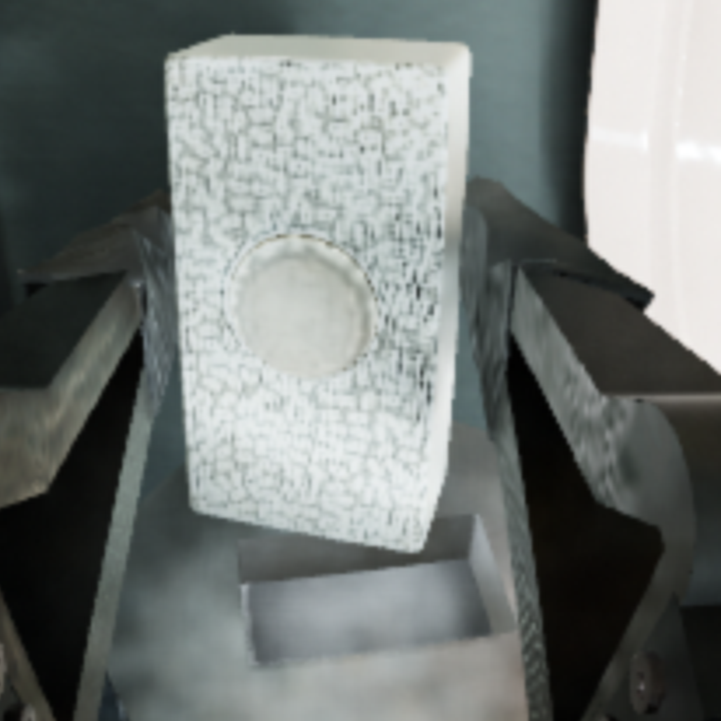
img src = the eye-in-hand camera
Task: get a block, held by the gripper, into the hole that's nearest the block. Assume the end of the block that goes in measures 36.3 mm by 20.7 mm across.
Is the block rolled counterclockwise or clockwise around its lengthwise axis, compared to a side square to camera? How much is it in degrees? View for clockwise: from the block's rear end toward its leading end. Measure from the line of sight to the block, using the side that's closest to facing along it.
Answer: Clockwise, 15°
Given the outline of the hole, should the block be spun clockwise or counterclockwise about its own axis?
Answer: Counterclockwise
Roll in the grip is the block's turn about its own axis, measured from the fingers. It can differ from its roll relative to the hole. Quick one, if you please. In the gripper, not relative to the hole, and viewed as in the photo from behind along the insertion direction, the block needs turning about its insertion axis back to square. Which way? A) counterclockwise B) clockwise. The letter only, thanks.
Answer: A
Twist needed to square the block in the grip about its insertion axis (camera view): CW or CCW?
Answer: CCW
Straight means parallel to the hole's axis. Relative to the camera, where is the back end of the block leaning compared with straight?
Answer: Away from the camera
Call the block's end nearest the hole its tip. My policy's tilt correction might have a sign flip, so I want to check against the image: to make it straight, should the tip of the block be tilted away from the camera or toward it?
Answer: The tip should be tilted away from the camera.
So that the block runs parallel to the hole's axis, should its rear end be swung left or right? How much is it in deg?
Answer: 0°
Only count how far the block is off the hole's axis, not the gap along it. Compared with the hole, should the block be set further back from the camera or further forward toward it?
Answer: Further forward
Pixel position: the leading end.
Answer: [320, 496]
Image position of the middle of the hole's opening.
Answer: [372, 585]
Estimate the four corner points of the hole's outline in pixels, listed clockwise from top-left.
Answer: [235, 539], [477, 512], [519, 630], [249, 666]
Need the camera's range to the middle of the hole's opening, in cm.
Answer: 14.3 cm
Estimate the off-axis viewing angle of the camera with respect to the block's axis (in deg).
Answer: 54°
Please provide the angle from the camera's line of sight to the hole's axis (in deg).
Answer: 38°
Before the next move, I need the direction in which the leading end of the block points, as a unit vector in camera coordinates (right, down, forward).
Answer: [0.02, 0.92, 0.39]
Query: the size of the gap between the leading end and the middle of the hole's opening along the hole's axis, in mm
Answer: 6.3 mm
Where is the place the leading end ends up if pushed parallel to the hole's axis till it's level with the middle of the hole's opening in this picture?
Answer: [320, 522]
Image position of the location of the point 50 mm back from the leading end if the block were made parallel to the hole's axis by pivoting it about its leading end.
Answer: [324, 218]
